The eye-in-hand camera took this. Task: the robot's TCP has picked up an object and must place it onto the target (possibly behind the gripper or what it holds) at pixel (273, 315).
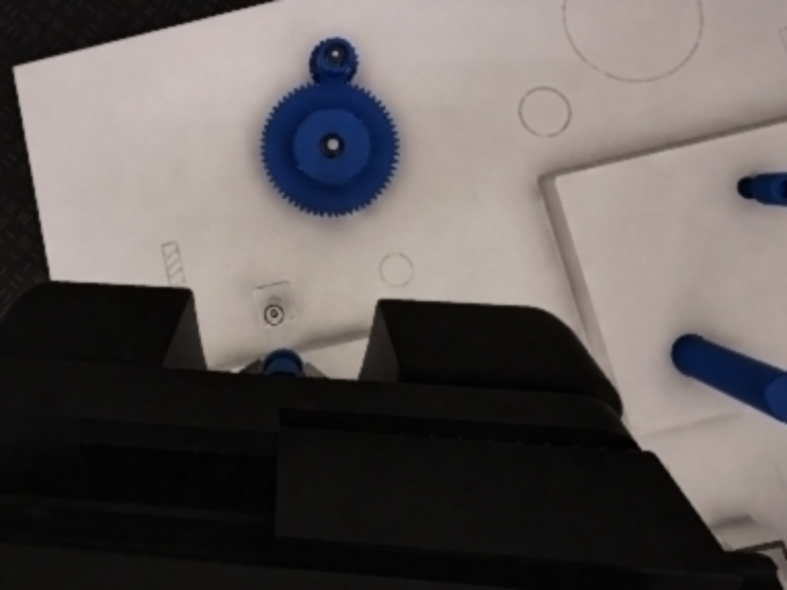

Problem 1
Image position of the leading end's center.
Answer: (283, 370)
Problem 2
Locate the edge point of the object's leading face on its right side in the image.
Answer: (304, 372)
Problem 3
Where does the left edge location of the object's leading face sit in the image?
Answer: (262, 368)
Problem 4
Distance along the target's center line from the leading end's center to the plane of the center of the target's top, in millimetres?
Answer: Can't tell exactly from this far: roughly 28 to 49 mm. A closer look would settle it.
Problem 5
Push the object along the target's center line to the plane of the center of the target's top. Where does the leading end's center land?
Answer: (284, 336)
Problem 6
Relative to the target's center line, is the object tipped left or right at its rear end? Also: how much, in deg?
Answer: Can't tell exactly from this view: somewhere between 37° left and 8° right. A closer look or another angle would help.
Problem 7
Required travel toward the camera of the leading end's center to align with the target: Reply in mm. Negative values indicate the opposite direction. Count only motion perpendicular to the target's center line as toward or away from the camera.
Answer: 8.2
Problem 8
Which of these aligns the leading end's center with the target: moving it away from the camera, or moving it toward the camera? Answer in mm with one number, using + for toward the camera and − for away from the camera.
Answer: 8.2
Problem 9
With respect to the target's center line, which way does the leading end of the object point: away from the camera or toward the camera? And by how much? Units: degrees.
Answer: Can't tell exactly from this view: somewhere between 25° toward and 20° away. A closer look or another angle would help.
